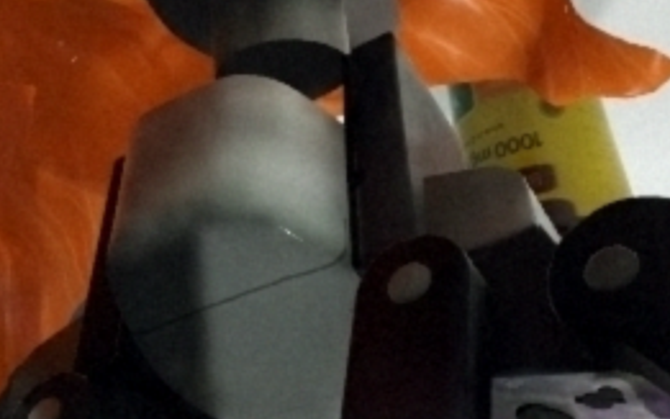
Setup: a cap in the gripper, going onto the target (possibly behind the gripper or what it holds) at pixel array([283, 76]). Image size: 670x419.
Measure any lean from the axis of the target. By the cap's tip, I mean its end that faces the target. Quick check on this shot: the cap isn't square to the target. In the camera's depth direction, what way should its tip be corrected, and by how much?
Toward the camera, 24°
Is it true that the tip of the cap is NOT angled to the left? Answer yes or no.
yes
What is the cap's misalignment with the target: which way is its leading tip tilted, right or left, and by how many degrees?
Right, 5 degrees
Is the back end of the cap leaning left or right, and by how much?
Left, 5°
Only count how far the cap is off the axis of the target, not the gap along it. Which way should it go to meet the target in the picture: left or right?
Right
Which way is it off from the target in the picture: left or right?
Left
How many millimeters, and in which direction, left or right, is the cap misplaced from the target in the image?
2.0 mm, left
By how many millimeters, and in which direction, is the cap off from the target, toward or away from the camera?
3.6 mm away from the camera
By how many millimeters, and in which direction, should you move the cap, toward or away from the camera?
3.6 mm toward the camera
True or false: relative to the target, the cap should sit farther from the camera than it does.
False
